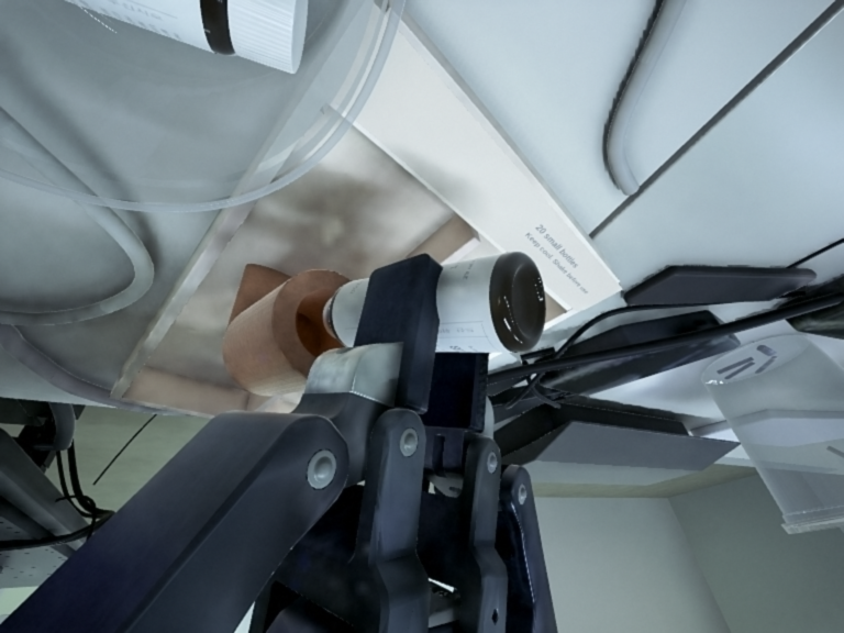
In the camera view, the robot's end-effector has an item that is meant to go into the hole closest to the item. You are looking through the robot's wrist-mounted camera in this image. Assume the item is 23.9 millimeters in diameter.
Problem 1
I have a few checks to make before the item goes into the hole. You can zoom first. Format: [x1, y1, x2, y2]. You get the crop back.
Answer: [150, 70, 540, 460]
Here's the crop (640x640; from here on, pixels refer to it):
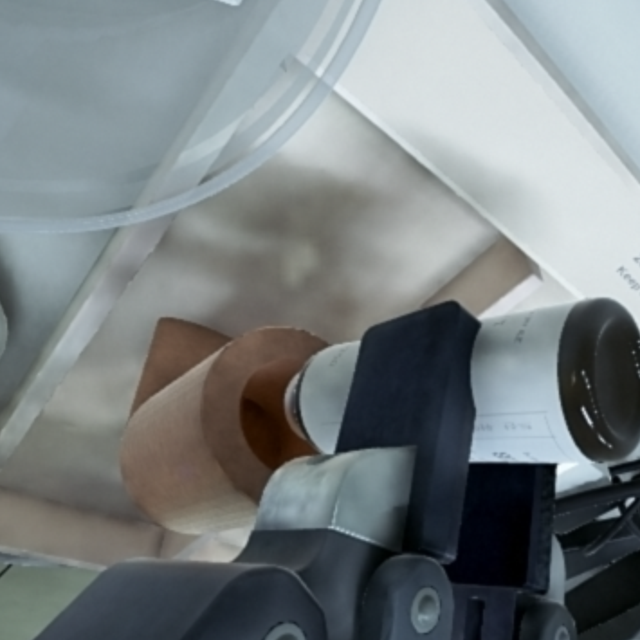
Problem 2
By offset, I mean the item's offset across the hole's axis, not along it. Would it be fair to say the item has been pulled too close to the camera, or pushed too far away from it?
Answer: pulled
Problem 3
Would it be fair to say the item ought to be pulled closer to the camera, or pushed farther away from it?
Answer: pushed
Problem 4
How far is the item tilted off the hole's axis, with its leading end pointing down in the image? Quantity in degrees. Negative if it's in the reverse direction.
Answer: -11
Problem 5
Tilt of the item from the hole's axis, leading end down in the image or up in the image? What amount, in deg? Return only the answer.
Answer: up, 11°
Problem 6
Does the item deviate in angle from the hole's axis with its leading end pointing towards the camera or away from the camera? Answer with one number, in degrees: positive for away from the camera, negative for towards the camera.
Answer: -1
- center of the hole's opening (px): (298, 417)
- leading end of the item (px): (315, 405)
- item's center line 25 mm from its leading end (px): (397, 398)
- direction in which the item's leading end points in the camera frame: [-0.77, 0.05, 0.64]
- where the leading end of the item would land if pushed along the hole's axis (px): (285, 418)
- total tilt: 11°
